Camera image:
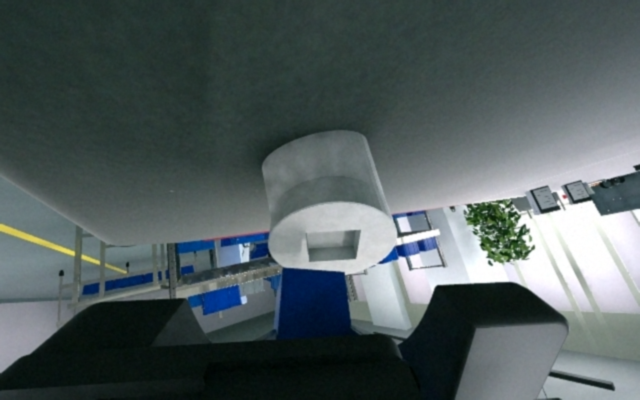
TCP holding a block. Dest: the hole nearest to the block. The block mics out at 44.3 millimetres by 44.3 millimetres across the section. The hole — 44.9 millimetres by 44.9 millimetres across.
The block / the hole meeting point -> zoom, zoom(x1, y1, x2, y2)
zoom(180, 170, 380, 370)
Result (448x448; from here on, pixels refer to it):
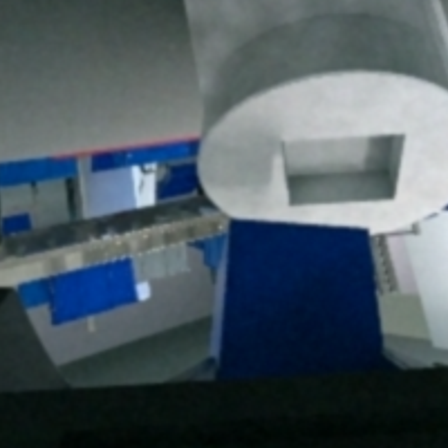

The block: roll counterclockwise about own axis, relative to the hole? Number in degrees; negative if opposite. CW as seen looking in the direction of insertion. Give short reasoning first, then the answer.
Across its leading end, its midline runs from (222, 250) to (350, 257)
Matched to the hole, that would run from (223, 257) to (353, 250)
So it's rolled about 14° clockwise
=> -14

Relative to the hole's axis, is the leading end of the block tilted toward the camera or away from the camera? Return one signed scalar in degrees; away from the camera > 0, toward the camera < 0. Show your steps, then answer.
If it were straight, the block would be seen about 65° from end-on
It's seen about 65° from end-on
Its tail end leans 65 - 65 = 0°
=> 0

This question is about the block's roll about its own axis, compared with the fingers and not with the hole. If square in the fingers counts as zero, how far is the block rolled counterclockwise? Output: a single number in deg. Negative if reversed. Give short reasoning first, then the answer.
Across its leading end, its midline runs from (222, 250) to (350, 257)
Square in the fingers, that would run from (222, 256) to (352, 251)
So it's rolled about 12° clockwise
=> -12
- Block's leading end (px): (288, 254)
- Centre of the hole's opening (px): (342, 172)
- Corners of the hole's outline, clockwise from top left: (281, 140), (405, 133), (394, 199), (288, 206)
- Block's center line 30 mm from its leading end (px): (289, 351)
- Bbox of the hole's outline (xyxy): [281, 133, 405, 206]
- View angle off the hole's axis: 57°
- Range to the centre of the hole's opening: 20.4 cm
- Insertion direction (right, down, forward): [-0.05, -0.70, 0.71]
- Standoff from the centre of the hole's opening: 32.9 mm
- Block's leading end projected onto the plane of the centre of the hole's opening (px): (286, 172)
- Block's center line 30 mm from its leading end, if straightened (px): (290, 350)
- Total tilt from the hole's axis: 1°
